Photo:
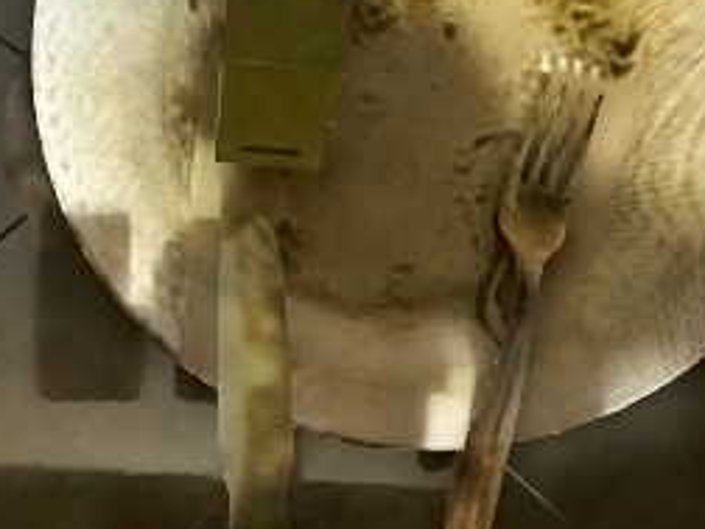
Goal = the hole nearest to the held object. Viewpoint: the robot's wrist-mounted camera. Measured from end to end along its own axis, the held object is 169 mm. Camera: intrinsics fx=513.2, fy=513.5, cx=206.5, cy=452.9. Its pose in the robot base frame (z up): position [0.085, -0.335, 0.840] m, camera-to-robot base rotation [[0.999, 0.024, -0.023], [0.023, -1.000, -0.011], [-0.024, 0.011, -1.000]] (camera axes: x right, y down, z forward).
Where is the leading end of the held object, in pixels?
(249, 212)
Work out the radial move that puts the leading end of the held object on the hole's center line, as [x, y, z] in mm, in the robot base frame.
[6.3, 0.9, 1.9]
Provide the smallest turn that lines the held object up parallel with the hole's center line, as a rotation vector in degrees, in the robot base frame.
[0, 0, 0]
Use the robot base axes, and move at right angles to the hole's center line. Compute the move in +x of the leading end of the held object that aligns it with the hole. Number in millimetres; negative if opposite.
6.3
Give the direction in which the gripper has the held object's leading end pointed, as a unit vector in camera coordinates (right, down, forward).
[0.03, -0.91, 0.41]
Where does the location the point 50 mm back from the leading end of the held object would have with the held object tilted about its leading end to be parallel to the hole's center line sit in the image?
(250, 354)
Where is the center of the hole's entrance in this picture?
(270, 150)
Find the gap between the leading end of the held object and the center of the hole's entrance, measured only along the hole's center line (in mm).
23.8 mm
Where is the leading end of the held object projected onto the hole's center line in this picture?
(272, 206)
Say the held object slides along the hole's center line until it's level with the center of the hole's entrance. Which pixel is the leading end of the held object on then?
(249, 157)
